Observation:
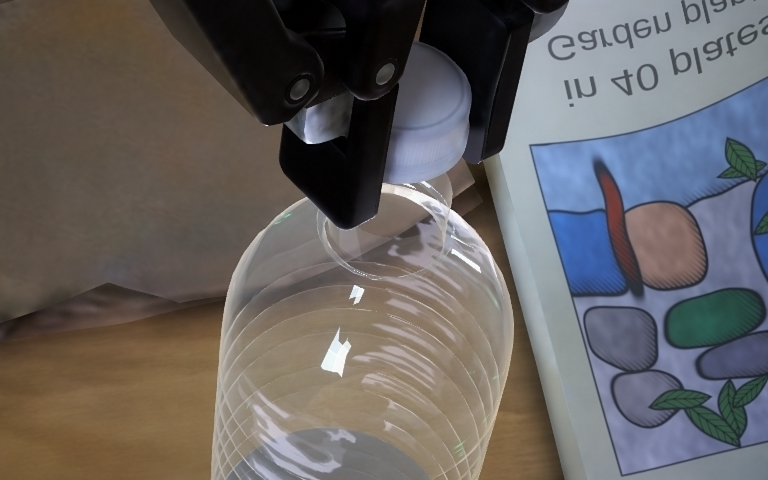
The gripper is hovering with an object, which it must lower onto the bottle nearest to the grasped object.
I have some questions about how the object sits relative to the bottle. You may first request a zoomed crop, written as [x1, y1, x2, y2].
[120, 0, 500, 380]
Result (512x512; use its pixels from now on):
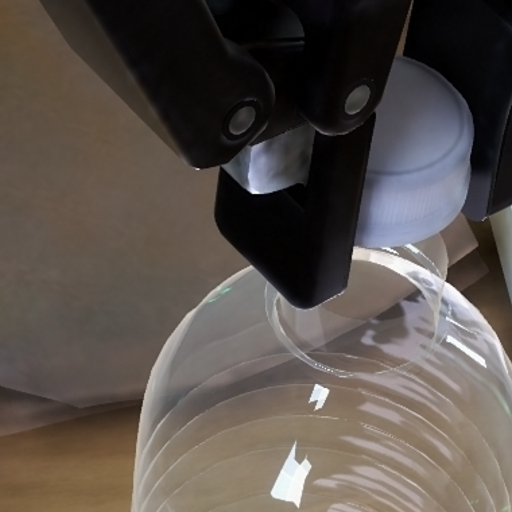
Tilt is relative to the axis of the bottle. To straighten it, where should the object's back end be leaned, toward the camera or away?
It should be leaned toward the camera.
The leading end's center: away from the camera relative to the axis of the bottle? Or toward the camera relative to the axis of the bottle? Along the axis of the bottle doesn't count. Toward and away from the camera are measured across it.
Away
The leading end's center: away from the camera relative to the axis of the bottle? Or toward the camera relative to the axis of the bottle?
Away
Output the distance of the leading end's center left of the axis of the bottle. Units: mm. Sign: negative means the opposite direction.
+1.8
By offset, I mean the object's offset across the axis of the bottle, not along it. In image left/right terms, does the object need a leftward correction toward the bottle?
No
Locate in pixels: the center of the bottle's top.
[359, 296]
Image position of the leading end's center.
[367, 174]
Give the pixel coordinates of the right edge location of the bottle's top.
[452, 313]
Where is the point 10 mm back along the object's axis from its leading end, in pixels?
[376, 123]
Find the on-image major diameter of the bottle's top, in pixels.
188 px
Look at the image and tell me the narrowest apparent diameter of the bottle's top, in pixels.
147 px
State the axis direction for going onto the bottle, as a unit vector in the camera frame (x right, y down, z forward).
[-0.11, 0.60, 0.79]
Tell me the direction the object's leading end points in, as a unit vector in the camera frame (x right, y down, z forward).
[-0.12, 0.66, 0.74]
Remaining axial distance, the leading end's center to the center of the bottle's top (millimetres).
24.0 mm
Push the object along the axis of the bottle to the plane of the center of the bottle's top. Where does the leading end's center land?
[349, 279]
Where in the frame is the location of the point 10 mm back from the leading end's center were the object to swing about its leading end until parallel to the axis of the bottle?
[375, 127]
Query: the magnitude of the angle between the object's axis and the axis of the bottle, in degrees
4°
